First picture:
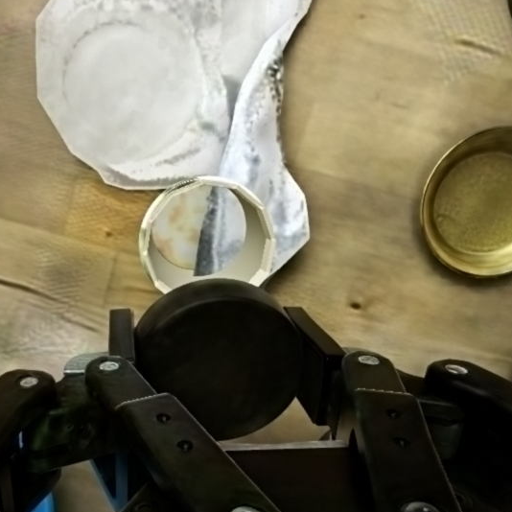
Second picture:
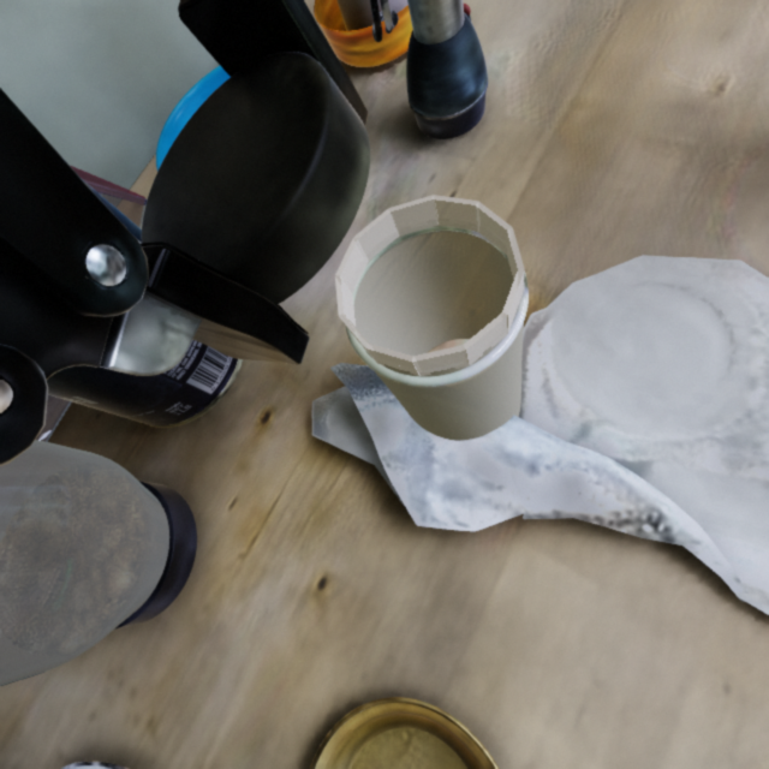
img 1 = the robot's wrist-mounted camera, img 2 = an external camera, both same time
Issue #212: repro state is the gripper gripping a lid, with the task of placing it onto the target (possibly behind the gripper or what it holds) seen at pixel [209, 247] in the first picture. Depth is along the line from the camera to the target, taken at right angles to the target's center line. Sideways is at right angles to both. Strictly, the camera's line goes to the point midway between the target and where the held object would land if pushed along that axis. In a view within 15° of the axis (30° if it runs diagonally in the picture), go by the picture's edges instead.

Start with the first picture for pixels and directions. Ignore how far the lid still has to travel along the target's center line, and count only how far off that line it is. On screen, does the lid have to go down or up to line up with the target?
Up
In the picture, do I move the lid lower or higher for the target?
Move it higher in the picture.
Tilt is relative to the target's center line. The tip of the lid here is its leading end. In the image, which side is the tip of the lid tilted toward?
Left
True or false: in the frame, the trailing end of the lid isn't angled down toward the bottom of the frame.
False
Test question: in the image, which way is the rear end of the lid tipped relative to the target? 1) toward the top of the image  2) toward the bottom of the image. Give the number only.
2
